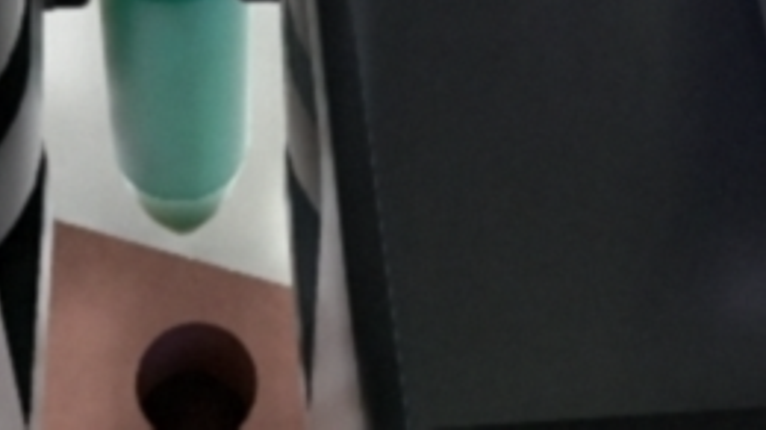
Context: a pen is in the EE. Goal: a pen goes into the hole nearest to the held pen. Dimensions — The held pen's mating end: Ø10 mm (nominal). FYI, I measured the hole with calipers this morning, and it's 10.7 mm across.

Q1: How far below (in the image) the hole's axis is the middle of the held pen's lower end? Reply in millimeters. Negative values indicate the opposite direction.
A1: -3.6

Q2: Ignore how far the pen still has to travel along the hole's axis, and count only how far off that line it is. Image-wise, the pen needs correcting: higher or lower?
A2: Lower

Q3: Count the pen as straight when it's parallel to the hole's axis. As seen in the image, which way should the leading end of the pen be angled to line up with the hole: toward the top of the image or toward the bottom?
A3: top

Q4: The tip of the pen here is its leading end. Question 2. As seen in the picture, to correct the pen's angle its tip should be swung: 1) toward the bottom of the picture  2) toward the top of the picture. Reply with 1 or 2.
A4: 2

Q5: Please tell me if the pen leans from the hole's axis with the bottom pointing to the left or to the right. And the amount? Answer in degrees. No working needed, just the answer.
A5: Right, 2°
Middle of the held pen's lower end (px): x=182, y=217
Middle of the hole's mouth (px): x=196, y=383
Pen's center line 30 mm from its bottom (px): x=175, y=26

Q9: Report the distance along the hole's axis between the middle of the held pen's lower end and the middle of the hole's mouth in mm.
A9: Unclear from nearly end-on: probably 16 to 40 mm. A look from the side would settle it.
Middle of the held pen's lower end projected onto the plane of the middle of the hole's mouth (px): x=177, y=341
